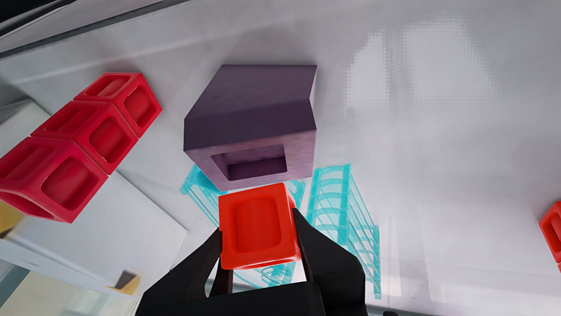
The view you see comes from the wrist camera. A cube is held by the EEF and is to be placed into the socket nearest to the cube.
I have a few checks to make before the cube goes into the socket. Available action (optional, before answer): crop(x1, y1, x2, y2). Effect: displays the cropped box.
crop(200, 126, 390, 316)
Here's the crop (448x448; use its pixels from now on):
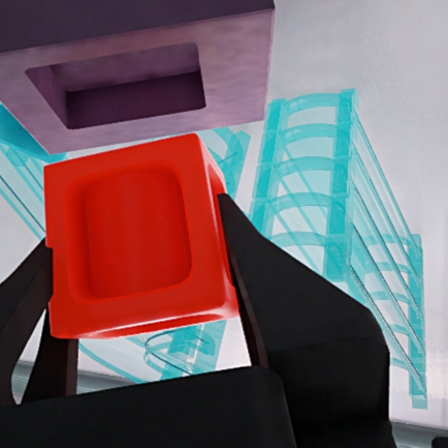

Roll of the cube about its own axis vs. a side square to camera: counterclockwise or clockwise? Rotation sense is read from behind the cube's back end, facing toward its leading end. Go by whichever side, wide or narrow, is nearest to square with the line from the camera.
counterclockwise

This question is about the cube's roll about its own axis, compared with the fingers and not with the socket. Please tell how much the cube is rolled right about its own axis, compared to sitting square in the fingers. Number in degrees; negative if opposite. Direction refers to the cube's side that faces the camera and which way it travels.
-7.5

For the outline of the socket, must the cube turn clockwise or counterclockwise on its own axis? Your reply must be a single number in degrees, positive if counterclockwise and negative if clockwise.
-7.5

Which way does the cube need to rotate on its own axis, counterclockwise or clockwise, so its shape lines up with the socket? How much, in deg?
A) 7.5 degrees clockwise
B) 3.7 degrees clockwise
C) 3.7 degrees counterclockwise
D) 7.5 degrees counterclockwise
A

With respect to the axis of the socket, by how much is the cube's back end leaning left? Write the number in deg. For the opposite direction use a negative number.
-0.7

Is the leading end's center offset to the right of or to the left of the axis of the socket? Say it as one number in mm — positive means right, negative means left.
2.2

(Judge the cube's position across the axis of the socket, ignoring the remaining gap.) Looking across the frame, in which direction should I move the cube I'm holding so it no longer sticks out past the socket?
To the left.

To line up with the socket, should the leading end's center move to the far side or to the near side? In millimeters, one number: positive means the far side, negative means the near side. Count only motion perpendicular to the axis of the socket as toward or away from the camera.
-2.4

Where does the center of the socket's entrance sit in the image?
(125, 91)

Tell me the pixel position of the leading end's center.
(140, 168)

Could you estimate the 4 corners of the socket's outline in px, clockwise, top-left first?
(22, 69), (197, 40), (206, 108), (68, 130)

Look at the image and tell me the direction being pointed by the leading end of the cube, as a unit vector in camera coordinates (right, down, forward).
[-0.15, -0.89, 0.43]

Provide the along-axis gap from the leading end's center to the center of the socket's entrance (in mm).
24.7

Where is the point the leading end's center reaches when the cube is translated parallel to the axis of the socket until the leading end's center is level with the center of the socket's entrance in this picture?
(132, 93)

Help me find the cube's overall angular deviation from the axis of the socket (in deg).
0.7
